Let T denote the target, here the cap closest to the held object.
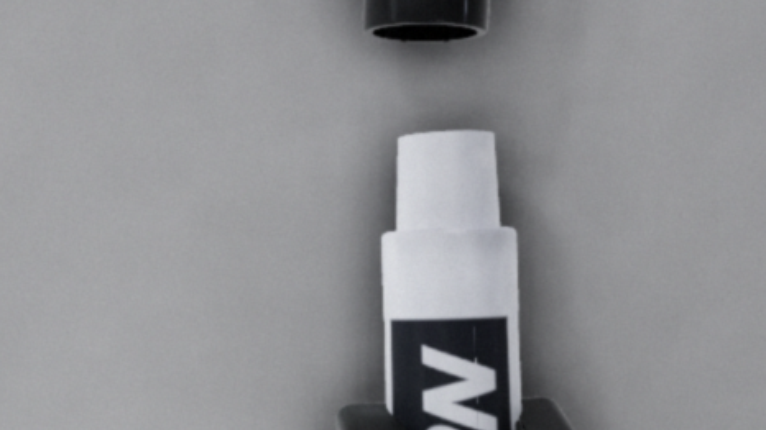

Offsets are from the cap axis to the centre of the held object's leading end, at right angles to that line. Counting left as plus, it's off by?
-3 mm

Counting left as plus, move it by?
3 mm

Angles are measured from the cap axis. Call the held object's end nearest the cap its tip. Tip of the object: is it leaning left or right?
Left.
